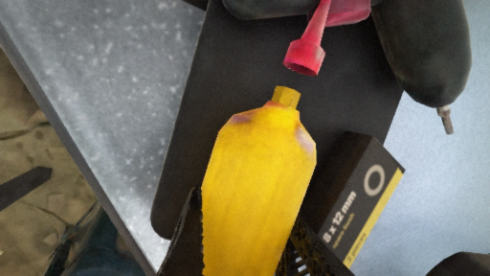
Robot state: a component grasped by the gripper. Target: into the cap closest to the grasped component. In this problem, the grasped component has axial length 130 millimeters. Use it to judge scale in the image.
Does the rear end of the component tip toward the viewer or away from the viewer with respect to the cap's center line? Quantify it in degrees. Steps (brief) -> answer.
Leading end at (287, 91)
50 mm back along its center line: (258, 173)
If it were straight, that would be at (255, 170)
The difference has a component of 2.8 px toward the viewer
At about 0.47 px/mm, that's 2.8 / 0.47 = 6.0 mm
Its rear end leans asin(6.0 / 50) = 7° that way, so its leading end points away from the viewer
Final answer: 7° toward
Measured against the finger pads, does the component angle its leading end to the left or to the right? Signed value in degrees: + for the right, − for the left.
2
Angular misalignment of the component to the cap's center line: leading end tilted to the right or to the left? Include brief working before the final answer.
Leading end at (287, 91)
50 mm back along its center line: (258, 173)
If it were straight, that would be at (255, 170)
The difference has a component of 4.4 px to the right
At about 1.7 px/mm, that's 4.4 / 1.7 = 2.6 mm
Its rear end leans asin(2.6 / 50) = 3° that way, so its leading end points to the left
Final answer: left
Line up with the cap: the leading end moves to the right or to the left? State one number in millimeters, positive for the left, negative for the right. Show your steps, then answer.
Leading end at (287, 91), cap at (299, 68)
Gap along the axis ≈ 13.1 mm
Pushed straight in, it lands at (297, 68)
Its miss has a component of 2.8 px to the left
Scale that way ≈ 1.81 px/mm
Offset = 2.8 / 1.81 = 1.5 mm
Final answer: -1.5
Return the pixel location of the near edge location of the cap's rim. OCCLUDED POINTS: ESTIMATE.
(301, 65)
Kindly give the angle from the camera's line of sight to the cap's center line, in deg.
77
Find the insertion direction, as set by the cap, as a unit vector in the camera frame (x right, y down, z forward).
[0.36, -0.92, -0.15]
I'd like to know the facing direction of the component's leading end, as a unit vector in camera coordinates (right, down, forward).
[0.33, -0.94, -0.03]
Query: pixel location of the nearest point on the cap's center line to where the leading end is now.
(290, 91)
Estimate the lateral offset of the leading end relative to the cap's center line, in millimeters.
2.4
